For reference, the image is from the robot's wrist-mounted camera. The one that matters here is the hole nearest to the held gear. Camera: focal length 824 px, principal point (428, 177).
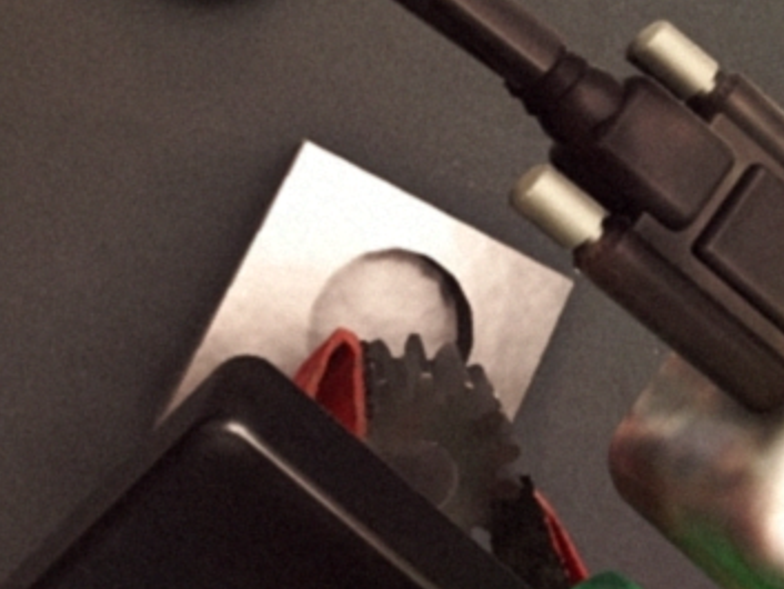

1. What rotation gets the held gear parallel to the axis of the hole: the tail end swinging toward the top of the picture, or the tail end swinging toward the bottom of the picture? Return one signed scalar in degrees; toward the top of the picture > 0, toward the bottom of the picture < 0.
11

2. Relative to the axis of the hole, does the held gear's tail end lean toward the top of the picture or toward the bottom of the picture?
Down

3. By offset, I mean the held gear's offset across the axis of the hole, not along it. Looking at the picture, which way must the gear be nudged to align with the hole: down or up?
Up

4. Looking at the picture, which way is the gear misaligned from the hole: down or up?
Down

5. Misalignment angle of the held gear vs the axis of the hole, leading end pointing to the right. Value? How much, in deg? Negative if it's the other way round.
9

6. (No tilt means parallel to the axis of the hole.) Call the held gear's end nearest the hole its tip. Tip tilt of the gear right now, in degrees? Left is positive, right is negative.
-9°

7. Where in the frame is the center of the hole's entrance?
(392, 333)

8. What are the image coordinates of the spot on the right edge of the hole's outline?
(474, 330)

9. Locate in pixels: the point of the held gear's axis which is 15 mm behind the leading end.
(413, 454)

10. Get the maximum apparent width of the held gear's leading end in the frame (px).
188

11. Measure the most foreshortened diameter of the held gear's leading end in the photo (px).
176

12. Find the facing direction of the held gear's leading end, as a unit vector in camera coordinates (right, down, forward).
[-0.10, -0.13, 0.99]

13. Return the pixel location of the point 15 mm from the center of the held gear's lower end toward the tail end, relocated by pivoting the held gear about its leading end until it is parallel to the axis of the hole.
(425, 440)

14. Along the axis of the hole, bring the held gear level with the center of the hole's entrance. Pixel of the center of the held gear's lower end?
(375, 393)
